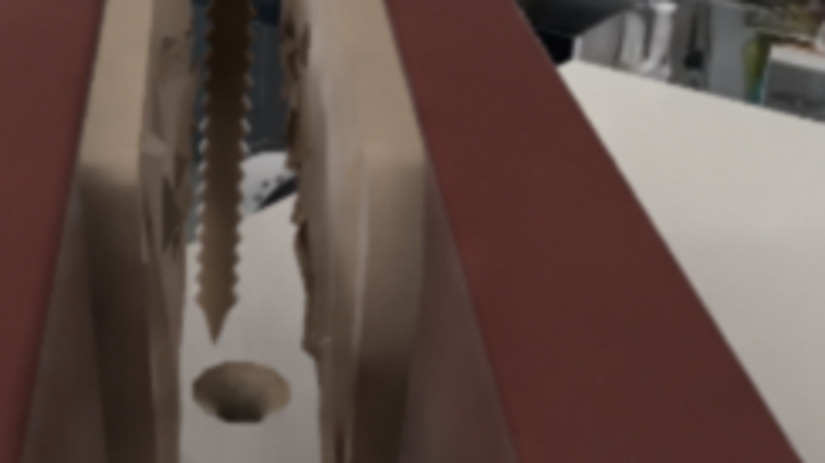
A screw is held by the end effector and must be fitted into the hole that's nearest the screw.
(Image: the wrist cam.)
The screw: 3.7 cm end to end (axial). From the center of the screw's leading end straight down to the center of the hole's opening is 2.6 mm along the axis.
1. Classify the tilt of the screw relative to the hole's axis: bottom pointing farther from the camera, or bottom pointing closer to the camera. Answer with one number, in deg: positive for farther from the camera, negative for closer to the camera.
6

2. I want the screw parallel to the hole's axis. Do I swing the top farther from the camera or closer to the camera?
farther

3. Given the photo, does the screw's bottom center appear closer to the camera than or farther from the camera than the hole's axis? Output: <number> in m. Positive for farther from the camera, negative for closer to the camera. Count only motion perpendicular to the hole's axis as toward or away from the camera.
0.0017

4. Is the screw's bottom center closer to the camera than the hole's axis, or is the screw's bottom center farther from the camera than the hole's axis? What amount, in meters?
0.0017 m farther

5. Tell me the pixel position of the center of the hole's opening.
(241,390)

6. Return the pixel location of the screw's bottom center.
(213,347)

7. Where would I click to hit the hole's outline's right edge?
(283,392)

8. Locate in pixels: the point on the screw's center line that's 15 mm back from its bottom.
(222,180)

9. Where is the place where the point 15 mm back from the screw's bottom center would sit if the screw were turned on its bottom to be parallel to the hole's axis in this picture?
(222,170)

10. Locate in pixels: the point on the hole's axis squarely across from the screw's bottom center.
(243,361)

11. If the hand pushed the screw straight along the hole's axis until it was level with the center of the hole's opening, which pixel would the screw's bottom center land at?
(212,376)
